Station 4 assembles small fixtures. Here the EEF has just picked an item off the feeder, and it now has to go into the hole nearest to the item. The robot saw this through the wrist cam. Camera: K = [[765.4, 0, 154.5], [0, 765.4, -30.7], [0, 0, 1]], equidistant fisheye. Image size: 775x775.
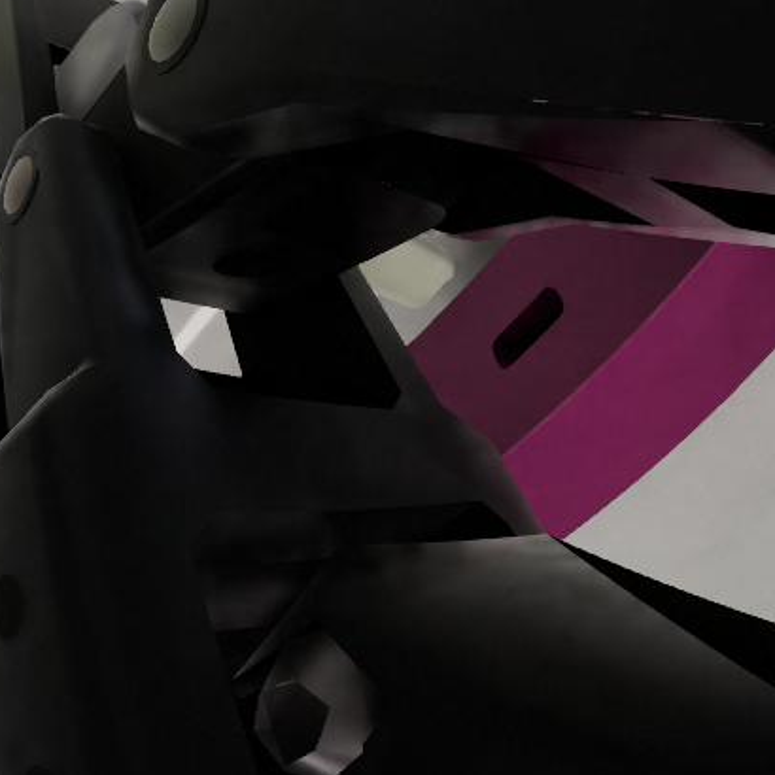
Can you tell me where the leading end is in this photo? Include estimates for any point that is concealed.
[438, 285]
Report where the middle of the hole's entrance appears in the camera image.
[527, 327]
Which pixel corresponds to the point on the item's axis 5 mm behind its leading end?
[414, 273]
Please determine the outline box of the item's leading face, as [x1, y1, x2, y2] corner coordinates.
[416, 258, 460, 311]
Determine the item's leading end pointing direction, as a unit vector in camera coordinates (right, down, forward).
[0.85, 0.52, 0.09]
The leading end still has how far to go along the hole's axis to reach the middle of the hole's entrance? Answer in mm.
17.2 mm
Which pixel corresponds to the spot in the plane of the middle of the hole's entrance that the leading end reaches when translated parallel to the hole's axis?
[511, 321]
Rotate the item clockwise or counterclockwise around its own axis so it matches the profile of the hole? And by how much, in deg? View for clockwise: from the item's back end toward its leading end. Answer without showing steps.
1° counterclockwise
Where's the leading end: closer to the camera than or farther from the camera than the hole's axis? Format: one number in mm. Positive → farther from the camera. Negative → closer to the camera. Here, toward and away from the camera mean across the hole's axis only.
4.1
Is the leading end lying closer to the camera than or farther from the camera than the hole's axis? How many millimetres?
4.1 mm farther
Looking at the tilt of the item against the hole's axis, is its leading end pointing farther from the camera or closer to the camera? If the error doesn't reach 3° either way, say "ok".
ok
